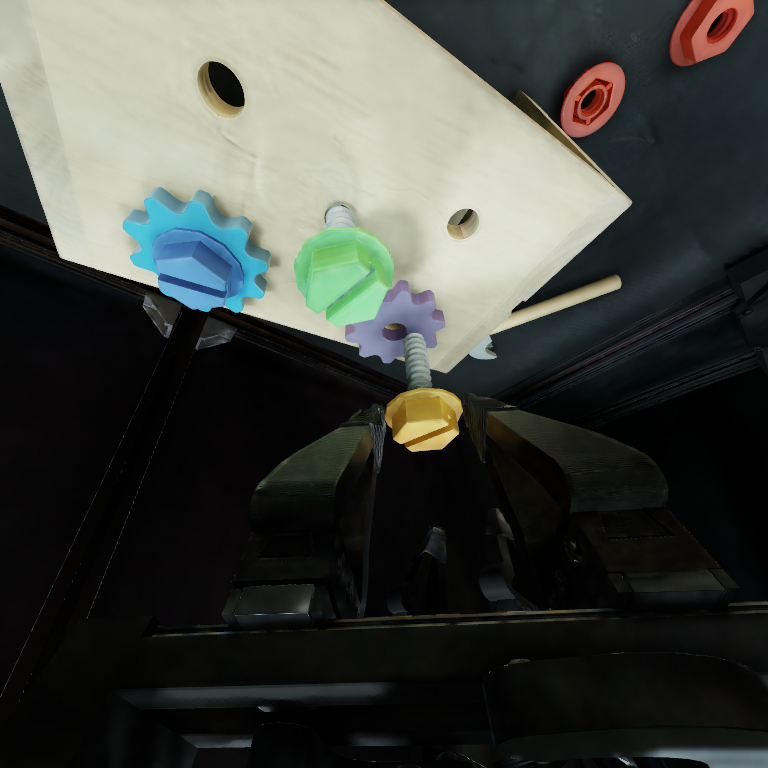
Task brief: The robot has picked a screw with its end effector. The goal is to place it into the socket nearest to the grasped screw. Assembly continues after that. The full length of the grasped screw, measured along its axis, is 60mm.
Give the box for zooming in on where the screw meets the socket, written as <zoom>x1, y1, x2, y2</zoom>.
<zoom>360, 280, 500, 420</zoom>
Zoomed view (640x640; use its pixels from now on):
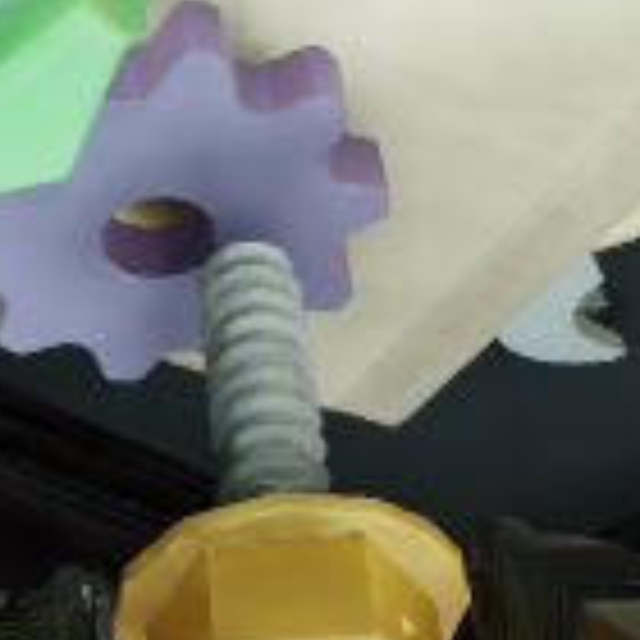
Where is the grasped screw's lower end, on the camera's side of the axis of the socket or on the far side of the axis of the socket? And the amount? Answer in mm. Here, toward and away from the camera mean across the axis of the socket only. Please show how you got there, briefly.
Leading end at [244, 273], socket at [158, 239]
Gap along the axis ≈ 4.0 mm
Pushed straight in, it lands at [241, 248]
Its miss has a component of 18.9 px away from the camera
Scale that way ≈ 5.92 px/mm
Offset = 18.9 / 5.92 = 3.2 mm
Final answer: far side, 3.2 mm
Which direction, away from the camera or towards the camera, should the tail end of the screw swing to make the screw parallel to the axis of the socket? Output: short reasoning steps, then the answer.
If it were straight, the screw would be seen about 48° from end-on
It's seen about 42° from end-on
Its tail end leans 48 - 42 = 6° towards the camera, so its leading end points away from the camera
Final answer: away
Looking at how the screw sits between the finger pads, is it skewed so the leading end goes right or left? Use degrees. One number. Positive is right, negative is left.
0
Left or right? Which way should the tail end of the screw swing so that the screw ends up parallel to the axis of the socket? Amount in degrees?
right, 1 degree
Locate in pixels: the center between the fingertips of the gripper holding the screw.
[281, 565]
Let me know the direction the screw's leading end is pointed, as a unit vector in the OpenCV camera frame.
[-0.02, -0.76, 0.65]
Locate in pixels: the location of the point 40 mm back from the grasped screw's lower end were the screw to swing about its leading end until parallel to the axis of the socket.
[283, 566]
